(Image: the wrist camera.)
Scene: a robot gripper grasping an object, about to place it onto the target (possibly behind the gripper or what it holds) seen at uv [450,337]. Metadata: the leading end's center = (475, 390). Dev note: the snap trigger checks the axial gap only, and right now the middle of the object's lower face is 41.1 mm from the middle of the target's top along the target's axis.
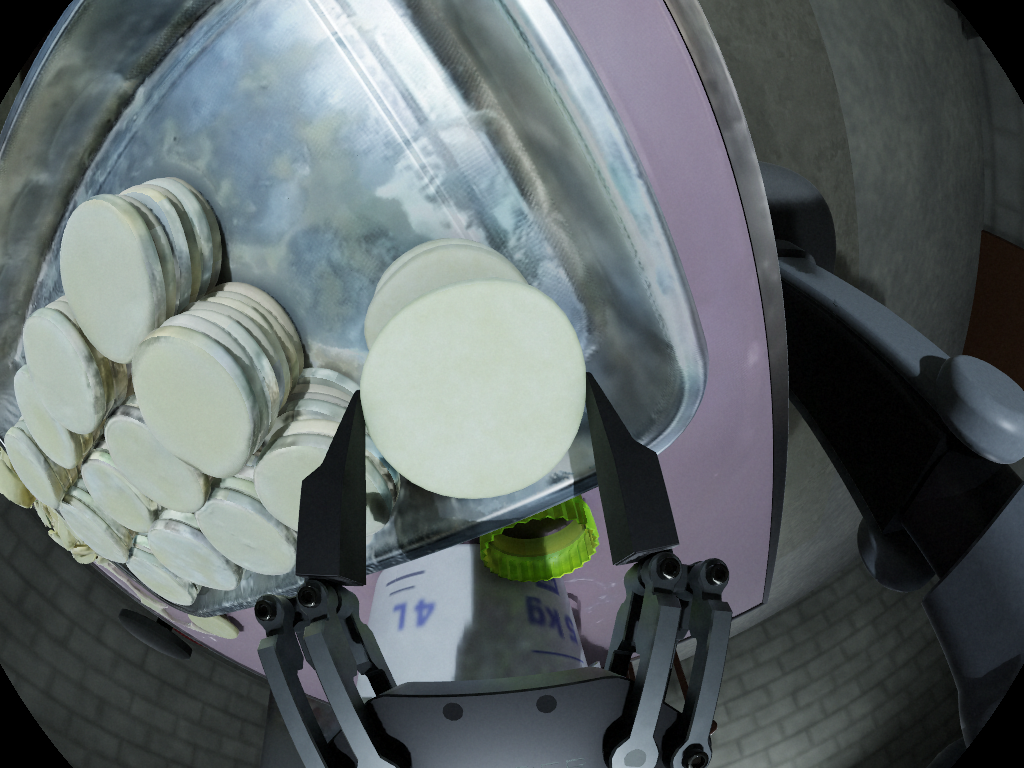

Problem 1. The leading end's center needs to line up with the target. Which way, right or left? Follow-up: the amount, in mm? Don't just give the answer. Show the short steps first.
Leading end at (475, 390), target at (450, 337)
Gap along the axis ≈ 41.1 mm
Pushed straight on, it lands at (474, 337)
Its miss has a component of 23.7 px right
Scale that way ≈ 2.39 px/mm
Offset = 23.7 / 2.39 = 9.9 mm
Answer: Left, 9.9 mm

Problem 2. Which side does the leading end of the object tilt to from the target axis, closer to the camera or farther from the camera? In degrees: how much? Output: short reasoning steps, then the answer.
If it were straight, the object would be seen about 33° from end-on
It's seen about 20° from end-on
Its tail end leans 33 - 20 = 13° closer to the camera, so its leading end points farther from the camera
Answer: Farther, 13°

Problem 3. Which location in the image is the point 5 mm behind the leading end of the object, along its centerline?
(475, 395)

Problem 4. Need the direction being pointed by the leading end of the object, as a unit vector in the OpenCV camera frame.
[-0.09, -0.32, 0.94]

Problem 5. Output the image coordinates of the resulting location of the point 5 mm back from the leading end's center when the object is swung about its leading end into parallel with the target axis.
(475, 399)
